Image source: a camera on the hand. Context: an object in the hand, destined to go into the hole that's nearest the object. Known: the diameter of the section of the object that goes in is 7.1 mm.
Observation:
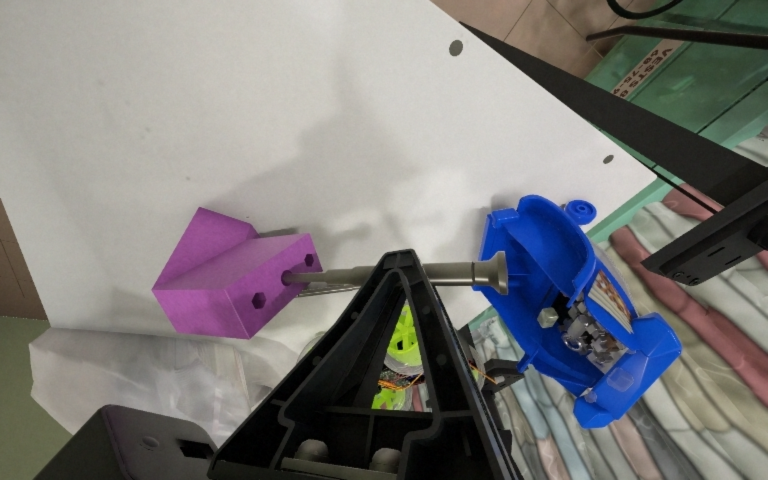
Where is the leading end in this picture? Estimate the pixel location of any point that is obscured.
(282, 278)
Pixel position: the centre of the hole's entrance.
(287, 278)
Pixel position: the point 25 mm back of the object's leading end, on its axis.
(322, 277)
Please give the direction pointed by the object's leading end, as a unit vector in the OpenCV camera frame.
[-0.90, 0.08, 0.43]
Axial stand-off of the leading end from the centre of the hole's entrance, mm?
1.8 mm
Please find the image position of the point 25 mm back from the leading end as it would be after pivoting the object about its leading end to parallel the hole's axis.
(322, 276)
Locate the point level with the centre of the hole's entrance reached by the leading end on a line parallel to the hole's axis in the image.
(280, 278)
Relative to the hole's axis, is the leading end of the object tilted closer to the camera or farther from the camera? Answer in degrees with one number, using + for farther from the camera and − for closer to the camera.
1
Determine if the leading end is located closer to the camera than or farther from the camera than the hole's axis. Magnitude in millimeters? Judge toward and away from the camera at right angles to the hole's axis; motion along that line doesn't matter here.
4.9 mm closer
